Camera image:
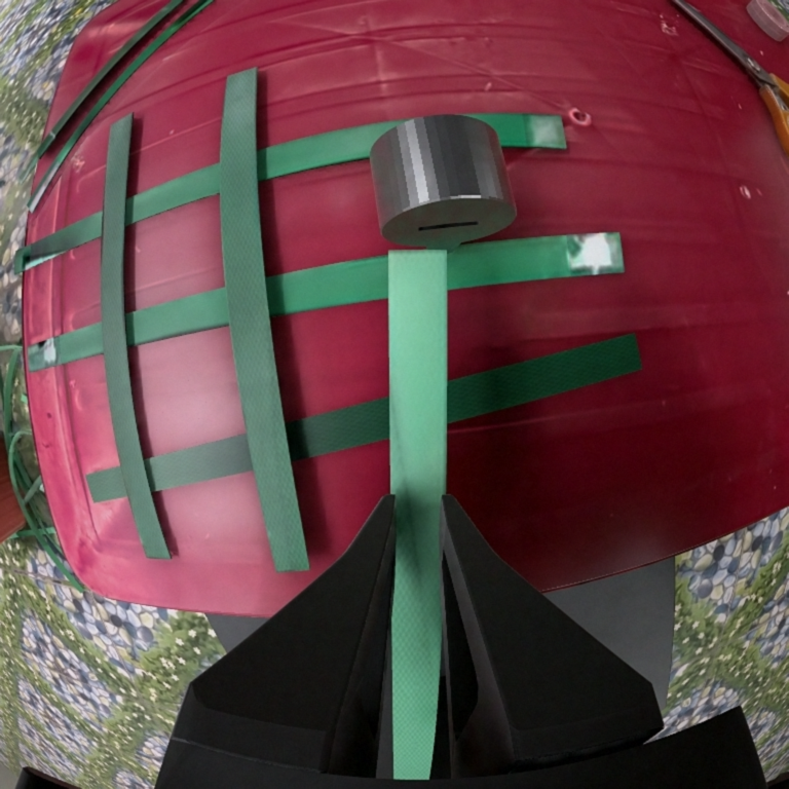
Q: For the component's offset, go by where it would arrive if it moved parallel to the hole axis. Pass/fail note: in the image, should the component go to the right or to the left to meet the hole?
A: To the right

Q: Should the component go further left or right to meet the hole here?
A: right

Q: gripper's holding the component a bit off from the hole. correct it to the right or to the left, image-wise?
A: to the right

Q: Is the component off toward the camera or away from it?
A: toward

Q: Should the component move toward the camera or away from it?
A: away

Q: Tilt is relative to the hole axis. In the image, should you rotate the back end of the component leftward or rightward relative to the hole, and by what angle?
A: Rightward, 7.3°
